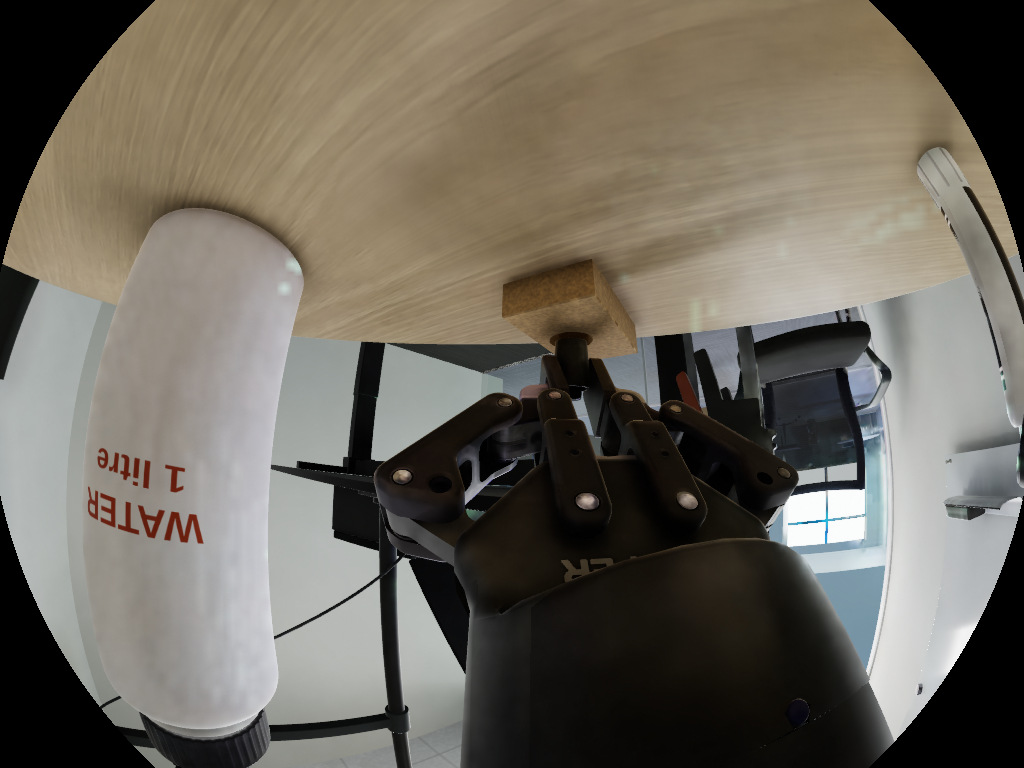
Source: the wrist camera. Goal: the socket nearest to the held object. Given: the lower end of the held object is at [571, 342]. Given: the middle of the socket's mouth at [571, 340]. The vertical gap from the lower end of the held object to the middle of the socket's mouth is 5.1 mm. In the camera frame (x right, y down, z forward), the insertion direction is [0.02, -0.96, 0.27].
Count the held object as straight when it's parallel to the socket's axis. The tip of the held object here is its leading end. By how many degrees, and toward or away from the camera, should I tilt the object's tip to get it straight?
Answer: 5.1 degrees, away from the camera.

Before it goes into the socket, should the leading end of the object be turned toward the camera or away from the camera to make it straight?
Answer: away

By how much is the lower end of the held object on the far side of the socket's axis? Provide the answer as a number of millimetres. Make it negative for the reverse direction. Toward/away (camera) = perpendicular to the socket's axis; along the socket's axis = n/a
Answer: -10

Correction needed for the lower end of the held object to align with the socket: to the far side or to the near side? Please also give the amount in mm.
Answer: Far side, 10 mm
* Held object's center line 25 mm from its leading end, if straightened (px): [572, 391]
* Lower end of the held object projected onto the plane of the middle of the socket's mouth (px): [570, 332]
